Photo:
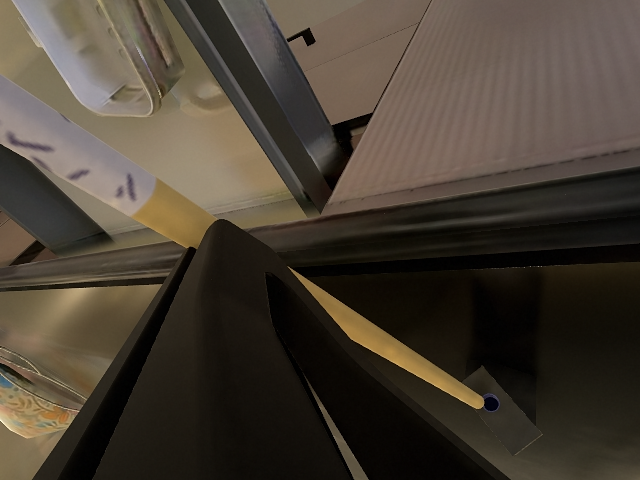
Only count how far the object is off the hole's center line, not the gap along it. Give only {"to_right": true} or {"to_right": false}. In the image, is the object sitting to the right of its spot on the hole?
{"to_right": false}

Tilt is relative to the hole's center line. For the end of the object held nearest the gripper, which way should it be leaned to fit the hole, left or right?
right

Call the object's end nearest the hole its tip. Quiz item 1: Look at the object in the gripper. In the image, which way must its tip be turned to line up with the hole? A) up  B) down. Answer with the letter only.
A
